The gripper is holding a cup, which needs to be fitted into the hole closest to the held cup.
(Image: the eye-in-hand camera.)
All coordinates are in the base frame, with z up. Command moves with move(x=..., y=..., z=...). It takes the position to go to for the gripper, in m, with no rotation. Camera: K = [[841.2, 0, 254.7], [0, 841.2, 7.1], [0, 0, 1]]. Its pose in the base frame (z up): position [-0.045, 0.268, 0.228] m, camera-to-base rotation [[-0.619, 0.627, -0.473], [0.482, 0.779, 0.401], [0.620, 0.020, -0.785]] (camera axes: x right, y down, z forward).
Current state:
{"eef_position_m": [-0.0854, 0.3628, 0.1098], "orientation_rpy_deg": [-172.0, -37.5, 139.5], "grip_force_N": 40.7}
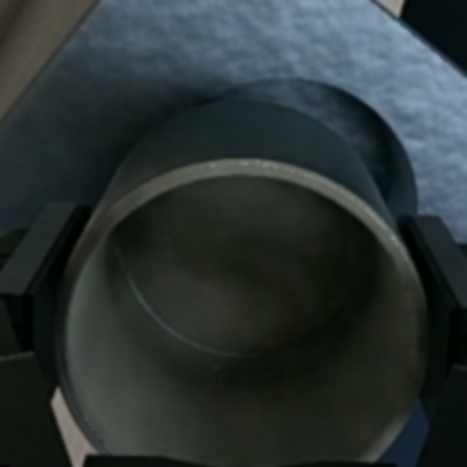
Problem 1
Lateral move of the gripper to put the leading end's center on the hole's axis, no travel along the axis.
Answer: move(x=-0.0911, y=0.3678, z=0.1148)
